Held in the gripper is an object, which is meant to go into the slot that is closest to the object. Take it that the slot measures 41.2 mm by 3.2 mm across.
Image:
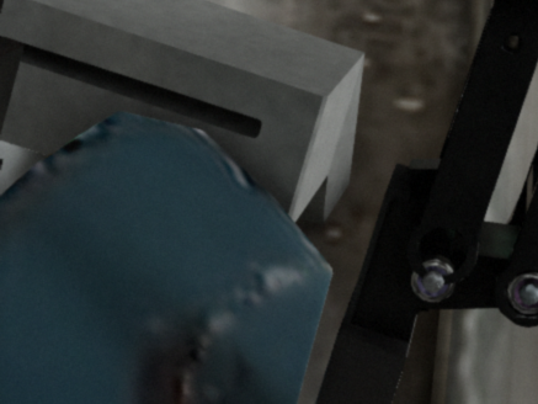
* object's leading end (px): (250, 181)
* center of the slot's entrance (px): (132, 88)
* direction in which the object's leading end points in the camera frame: [0.10, -0.21, 0.97]
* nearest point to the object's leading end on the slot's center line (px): (129, 90)
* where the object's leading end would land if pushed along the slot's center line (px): (252, 178)
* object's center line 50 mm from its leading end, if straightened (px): (145, 302)
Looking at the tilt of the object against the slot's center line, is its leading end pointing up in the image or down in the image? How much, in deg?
up, 1°
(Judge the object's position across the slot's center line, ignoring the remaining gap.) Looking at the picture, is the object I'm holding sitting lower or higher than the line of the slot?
lower
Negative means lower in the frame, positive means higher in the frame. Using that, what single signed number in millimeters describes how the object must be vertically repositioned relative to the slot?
+14 mm
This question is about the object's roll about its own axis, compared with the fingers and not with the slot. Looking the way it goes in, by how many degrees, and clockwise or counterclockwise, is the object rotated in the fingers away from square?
It's rotated 29° clockwise away from square.
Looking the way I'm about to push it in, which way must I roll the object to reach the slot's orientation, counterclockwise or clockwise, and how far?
Counterclockwise, 29°.
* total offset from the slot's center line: 23 mm
